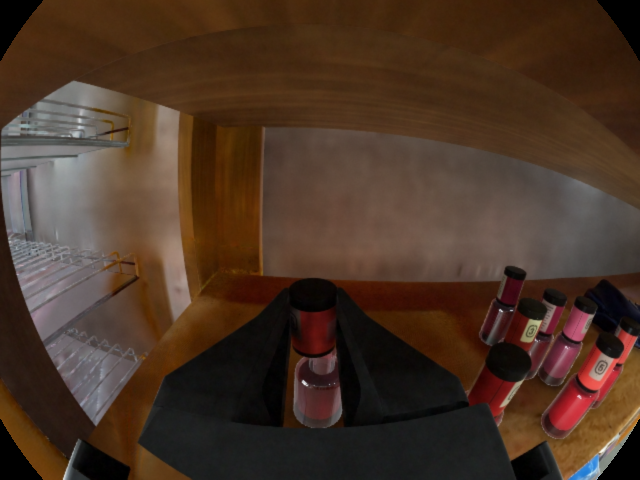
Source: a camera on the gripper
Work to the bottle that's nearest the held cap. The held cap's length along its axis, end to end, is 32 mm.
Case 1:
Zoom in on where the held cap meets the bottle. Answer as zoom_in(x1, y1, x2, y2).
zoom_in(260, 270, 370, 380)
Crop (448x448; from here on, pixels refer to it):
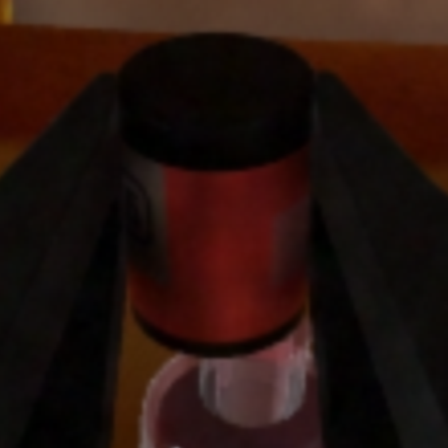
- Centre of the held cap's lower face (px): [218, 298]
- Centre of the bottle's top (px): [257, 326]
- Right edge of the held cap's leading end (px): [307, 300]
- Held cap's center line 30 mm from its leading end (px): [216, 87]
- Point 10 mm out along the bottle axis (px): [263, 262]
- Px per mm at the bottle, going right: 8.3
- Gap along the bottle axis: 2.1 mm
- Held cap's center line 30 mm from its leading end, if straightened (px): [231, 84]
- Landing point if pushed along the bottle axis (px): [217, 311]
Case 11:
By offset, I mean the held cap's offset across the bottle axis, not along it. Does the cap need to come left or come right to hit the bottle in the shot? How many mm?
Right, 5.0 mm
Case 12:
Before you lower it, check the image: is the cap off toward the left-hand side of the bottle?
Yes
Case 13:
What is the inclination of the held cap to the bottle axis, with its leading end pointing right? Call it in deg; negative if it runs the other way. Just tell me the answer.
3
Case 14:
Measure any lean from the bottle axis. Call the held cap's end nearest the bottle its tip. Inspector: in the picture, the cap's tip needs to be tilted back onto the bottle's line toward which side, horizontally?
Left
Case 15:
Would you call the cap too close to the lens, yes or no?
No
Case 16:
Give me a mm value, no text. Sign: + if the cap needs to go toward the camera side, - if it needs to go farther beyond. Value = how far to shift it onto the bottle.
2.3
